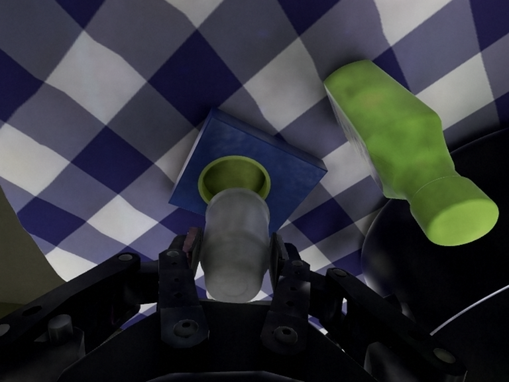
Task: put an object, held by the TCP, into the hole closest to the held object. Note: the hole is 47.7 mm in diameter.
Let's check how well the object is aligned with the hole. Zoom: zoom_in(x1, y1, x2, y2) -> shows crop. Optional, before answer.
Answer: zoom_in(120, 120, 350, 350)
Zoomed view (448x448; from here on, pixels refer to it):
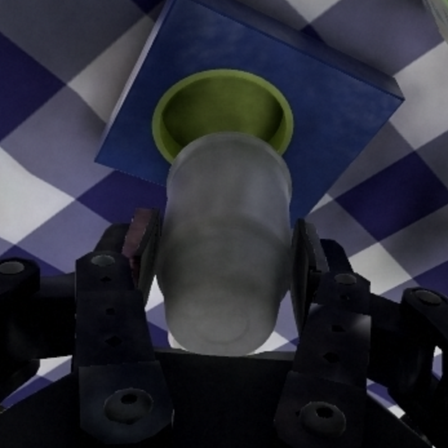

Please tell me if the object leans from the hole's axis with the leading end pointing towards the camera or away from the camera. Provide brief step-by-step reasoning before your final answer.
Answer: Leading end at (229, 187)
50 mm back along its center line: (224, 273)
If it were straight, that would be at (234, 303)
The difference has a component of 26.5 px towards the camera
At about 2.1 px/mm, that's 26.5 / 2.1 = 12.6 mm
Its tail end leans asin(12.6 / 50) = 15° that way, so its leading end points away from the camera
Answer: Away

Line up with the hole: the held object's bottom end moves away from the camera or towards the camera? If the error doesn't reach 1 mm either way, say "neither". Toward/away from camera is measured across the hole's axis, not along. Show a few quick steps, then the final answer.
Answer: Leading end at (229, 187), hole at (223, 129)
Gap along the axis ≈ 17.6 mm
Pushed straight in, it lands at (228, 156)
Its miss has a component of 27.5 px away from the camera
Scale that way ≈ 2.01 px/mm
Offset = 27.5 / 2.01 = 13.7 mm
Answer: Towards

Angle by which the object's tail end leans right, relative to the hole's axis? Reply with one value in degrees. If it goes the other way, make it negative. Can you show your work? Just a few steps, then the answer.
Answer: Leading end at (229, 187)
50 mm back along its center line: (224, 273)
If it were straight, that would be at (234, 303)
The difference has a component of 8.9 px left
At about 3.43 px/mm, that's 8.9 / 3.43 = 2.6 mm
Its tail end leans asin(2.6 / 50) = 3° that way, so its leading end points right
Answer: -3
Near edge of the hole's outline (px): (221, 75)
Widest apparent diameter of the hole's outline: 126 px
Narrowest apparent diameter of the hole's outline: 100 px
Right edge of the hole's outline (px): (286, 127)
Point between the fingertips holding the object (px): (226, 240)
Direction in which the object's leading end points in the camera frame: [-0.02, -0.40, 0.91]
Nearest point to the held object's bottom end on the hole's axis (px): (224, 159)
